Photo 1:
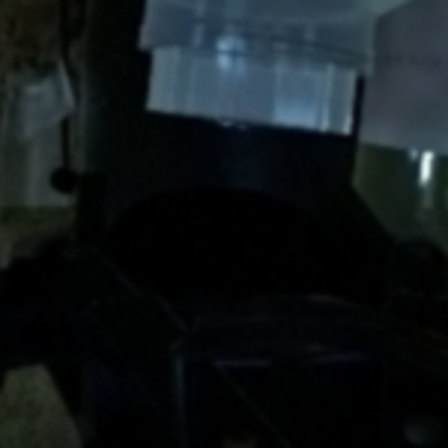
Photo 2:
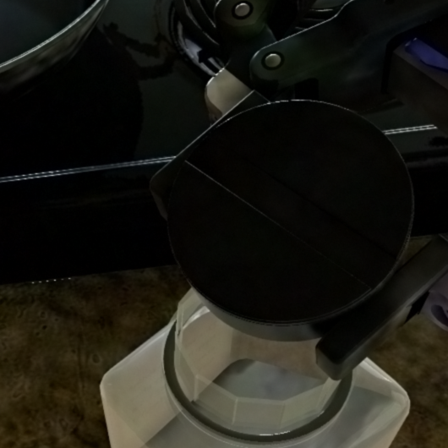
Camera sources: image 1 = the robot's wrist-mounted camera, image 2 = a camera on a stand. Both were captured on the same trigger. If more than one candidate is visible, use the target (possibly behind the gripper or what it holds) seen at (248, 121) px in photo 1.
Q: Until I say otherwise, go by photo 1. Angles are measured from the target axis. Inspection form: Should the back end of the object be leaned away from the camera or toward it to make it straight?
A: The back end should be leaned 22° toward the camera.

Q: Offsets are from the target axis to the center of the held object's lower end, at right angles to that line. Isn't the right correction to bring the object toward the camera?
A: No

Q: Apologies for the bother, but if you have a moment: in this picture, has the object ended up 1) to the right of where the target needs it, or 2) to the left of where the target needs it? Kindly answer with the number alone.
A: 2
